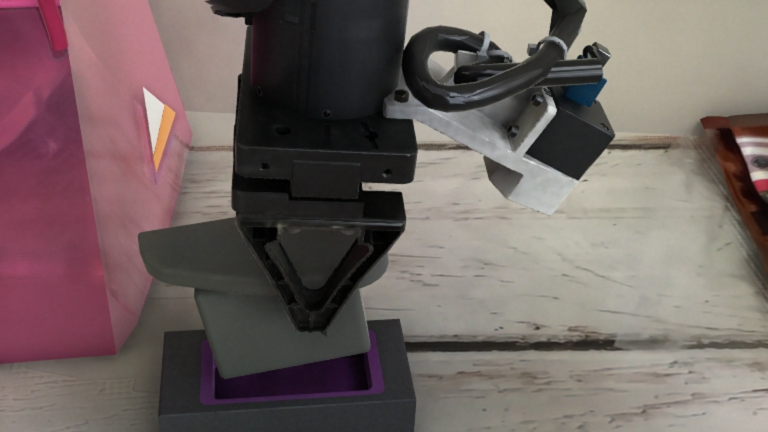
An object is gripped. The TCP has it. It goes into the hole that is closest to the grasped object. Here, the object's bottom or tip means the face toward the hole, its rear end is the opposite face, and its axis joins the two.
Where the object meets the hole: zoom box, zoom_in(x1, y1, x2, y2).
zoom_in(160, 152, 440, 432)
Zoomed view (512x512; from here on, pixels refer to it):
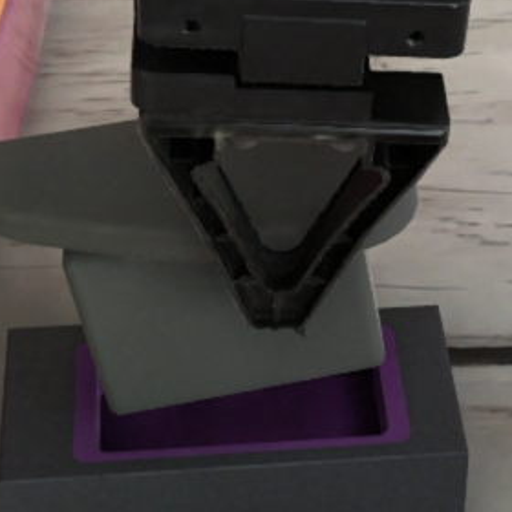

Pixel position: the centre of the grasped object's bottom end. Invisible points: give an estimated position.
[246, 347]

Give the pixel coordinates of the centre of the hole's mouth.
[240, 390]

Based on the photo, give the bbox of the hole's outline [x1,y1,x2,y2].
[95, 332, 389, 453]

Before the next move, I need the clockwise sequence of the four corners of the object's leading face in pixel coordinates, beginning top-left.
[114, 328], [371, 279], [385, 368], [113, 419]

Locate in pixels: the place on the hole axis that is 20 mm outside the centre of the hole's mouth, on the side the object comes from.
[238, 332]

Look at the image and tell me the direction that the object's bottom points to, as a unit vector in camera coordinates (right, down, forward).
[0.14, 0.79, 0.59]

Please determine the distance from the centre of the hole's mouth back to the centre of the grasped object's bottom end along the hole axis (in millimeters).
12 mm

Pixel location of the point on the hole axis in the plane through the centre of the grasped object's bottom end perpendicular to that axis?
[239, 357]

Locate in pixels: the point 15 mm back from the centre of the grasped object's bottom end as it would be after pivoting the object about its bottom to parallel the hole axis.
[245, 303]

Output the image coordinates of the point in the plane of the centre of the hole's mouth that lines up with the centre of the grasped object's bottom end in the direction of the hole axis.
[246, 380]

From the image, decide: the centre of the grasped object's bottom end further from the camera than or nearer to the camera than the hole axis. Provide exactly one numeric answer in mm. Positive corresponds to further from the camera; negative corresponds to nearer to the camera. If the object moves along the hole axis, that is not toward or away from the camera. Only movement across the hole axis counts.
3

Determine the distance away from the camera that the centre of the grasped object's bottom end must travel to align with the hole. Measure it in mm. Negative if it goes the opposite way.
-3

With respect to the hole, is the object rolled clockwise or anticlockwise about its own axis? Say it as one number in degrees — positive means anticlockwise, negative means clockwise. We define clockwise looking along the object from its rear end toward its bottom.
0

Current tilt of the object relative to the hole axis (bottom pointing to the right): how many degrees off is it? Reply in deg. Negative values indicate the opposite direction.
10

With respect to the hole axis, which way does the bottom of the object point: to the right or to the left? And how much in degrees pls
Right, 10°

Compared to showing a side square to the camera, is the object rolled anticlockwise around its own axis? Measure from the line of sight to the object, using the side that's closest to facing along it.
No

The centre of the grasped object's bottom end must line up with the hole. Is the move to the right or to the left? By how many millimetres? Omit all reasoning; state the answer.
Left, 2 mm

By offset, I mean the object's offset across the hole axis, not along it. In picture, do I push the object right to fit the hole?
No
